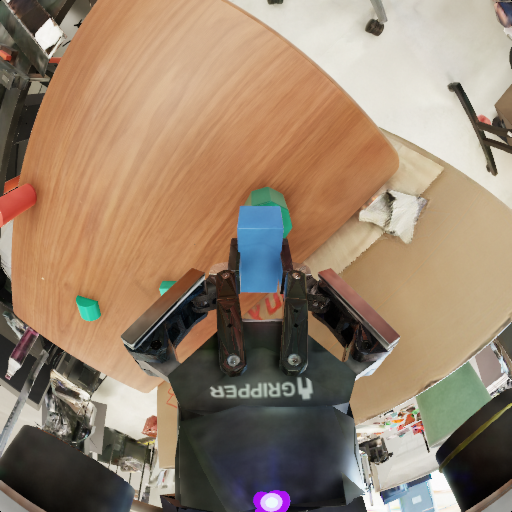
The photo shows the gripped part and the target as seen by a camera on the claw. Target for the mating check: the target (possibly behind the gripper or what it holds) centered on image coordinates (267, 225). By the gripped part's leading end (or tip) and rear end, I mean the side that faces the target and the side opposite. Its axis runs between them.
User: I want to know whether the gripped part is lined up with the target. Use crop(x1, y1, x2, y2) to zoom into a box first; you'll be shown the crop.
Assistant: crop(200, 170, 320, 290)
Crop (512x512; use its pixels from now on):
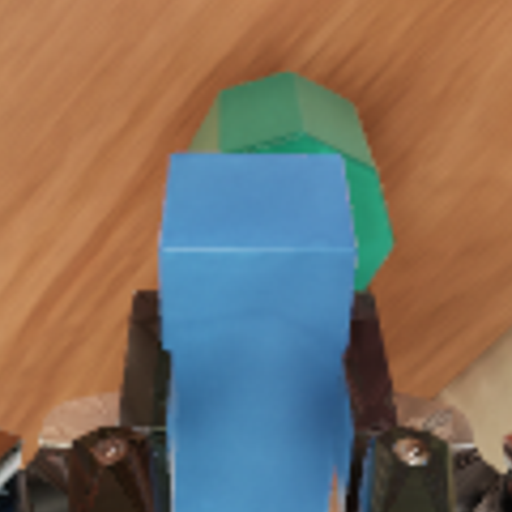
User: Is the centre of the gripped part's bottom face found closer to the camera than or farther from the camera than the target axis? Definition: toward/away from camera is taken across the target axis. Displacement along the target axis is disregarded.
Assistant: Farther
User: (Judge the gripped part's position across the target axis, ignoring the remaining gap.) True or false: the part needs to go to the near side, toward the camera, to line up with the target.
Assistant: True
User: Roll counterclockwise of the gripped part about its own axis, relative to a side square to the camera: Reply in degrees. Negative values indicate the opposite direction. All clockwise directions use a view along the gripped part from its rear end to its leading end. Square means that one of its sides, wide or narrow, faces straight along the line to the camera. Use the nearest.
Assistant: -2.4
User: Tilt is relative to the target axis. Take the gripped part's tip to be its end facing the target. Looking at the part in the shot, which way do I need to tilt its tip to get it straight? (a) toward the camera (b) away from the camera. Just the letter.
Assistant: b
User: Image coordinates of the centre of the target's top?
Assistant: x=289, y=234
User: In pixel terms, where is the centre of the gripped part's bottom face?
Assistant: x=252, y=294
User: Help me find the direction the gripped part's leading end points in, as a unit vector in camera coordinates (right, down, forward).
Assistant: [0.00, -0.65, 0.76]
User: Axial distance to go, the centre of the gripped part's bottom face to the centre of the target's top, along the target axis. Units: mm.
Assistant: 6.5 mm
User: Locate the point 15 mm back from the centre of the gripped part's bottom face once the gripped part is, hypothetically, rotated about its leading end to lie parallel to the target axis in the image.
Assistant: x=254, y=336
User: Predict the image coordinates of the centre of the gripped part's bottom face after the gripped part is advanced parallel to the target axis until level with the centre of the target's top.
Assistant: x=251, y=278
